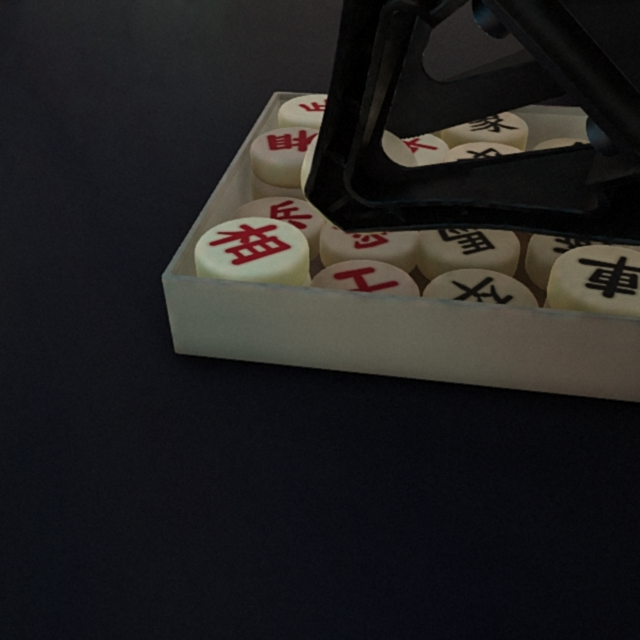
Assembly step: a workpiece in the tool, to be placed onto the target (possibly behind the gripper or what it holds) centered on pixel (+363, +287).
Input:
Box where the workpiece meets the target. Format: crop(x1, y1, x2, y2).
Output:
crop(170, 60, 480, 370)
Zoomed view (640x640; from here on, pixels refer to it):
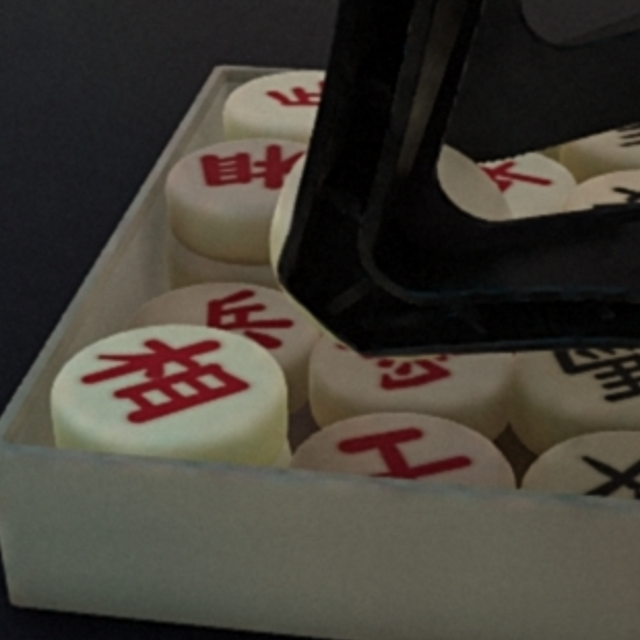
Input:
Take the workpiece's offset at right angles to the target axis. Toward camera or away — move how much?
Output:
10.8 mm toward the camera.
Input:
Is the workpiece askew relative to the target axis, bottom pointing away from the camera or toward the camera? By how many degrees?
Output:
away, 22.9°
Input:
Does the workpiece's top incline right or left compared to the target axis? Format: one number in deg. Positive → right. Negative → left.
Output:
14.4
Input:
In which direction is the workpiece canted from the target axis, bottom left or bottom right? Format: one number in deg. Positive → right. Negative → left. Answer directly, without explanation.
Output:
-14.4
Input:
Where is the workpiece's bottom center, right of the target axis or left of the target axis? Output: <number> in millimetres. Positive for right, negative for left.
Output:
-2.5
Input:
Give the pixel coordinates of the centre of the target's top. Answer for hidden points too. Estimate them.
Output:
(399,468)
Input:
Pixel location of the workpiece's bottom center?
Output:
(383,269)
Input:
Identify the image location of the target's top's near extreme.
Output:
(398,539)
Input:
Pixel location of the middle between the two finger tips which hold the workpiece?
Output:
(377,207)
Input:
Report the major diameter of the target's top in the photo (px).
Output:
229 px
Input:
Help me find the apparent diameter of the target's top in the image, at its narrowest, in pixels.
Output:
131 px
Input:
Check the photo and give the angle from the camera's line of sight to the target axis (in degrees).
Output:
54.8°
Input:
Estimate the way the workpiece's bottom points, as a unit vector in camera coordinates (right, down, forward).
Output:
[-0.22, 0.46, 0.86]
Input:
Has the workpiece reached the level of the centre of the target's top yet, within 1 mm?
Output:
no
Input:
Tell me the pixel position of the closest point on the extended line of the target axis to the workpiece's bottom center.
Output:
(404,317)
